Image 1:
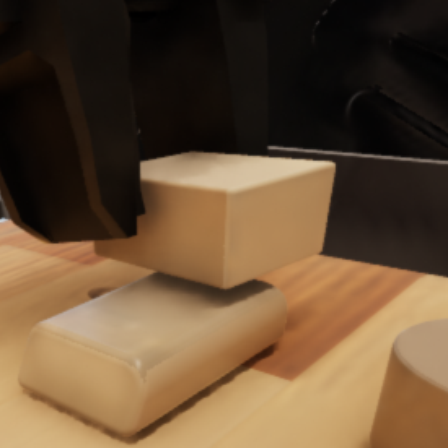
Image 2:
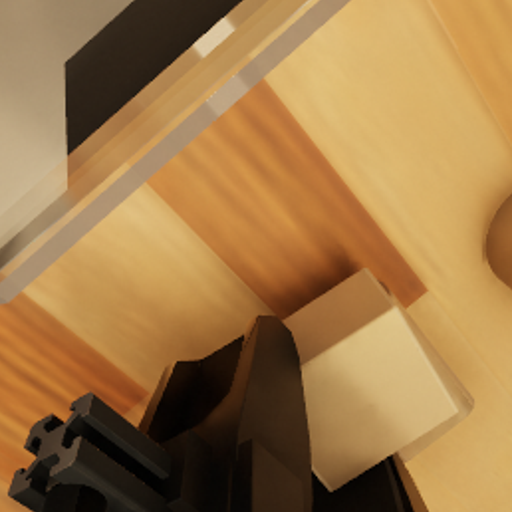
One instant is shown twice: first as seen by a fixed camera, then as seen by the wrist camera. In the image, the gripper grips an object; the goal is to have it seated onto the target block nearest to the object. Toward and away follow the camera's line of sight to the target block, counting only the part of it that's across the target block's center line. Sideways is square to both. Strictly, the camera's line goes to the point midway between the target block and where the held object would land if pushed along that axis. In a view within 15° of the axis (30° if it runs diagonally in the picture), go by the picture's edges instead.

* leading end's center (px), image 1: [202, 254]
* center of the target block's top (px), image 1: [161, 301]
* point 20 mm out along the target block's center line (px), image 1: [171, 179]
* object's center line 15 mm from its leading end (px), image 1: [209, 173]
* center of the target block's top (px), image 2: [398, 391]
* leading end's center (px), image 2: [333, 355]
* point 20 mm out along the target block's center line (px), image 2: [439, 451]
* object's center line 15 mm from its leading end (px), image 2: [358, 400]
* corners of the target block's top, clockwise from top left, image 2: [308, 366], [390, 302], [477, 413], [405, 468]
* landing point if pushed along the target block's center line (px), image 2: [330, 350]
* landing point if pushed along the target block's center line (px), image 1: [201, 265]
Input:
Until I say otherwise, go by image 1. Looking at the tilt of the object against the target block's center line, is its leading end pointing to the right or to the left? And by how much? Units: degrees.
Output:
right, 1°
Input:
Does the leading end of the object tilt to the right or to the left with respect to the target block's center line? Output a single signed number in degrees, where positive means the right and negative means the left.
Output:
1
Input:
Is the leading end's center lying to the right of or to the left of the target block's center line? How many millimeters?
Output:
right, 6 mm
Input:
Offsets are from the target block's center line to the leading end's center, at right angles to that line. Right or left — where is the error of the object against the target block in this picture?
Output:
Right
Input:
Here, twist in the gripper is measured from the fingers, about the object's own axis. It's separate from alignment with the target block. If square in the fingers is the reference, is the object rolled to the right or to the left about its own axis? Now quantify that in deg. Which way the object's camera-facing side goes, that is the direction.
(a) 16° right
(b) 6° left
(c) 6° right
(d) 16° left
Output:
b
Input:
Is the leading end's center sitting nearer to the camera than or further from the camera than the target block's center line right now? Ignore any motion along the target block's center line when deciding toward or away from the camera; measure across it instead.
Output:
further
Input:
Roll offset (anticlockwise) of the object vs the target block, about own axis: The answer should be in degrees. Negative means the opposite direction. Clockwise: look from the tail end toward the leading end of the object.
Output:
-6
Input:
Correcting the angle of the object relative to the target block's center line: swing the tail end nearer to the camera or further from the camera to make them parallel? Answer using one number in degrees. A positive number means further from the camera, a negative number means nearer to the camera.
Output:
-1
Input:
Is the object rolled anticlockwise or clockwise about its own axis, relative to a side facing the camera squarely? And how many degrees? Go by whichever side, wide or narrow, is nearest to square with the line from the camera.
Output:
clockwise, 35°
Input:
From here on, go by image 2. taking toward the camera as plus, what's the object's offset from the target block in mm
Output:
+19 mm
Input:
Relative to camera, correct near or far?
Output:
Far
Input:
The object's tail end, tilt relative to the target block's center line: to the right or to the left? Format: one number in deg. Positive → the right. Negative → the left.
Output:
-1
